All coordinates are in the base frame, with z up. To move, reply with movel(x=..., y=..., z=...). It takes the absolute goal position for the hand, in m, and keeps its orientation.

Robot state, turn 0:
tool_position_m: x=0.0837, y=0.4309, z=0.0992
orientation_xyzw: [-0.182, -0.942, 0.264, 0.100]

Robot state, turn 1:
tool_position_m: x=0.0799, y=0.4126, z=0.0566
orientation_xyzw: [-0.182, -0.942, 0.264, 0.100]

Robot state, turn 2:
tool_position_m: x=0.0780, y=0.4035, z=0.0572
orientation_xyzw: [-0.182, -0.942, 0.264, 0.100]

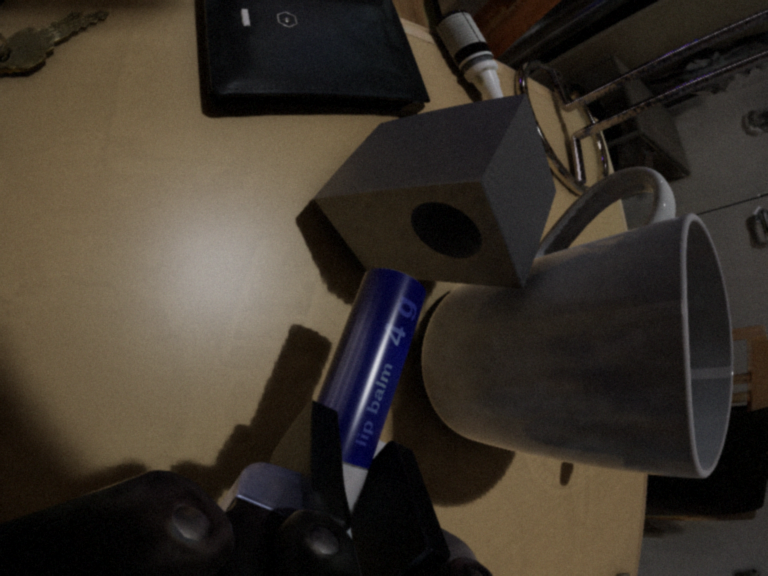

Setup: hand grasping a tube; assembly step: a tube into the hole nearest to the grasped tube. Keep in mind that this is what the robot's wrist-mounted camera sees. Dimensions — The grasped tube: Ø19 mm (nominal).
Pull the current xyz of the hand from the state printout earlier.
x=0.0780, y=0.4035, z=0.0572
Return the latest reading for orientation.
[-0.182, -0.942, 0.264, 0.100]
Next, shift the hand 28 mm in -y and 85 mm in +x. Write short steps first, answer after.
Now at x=0.0780, y=0.4035, z=0.0572
Move by x=0.0850, y=-0.0280, z=0.0000
x: 0.0780 + 0.0850 = 0.1630
y: 0.4035 - 0.0280 = 0.3755
z: 0.0572 + 0.0000 = 0.0572
So: movel(x=0.1630, y=0.3755, z=0.0572)
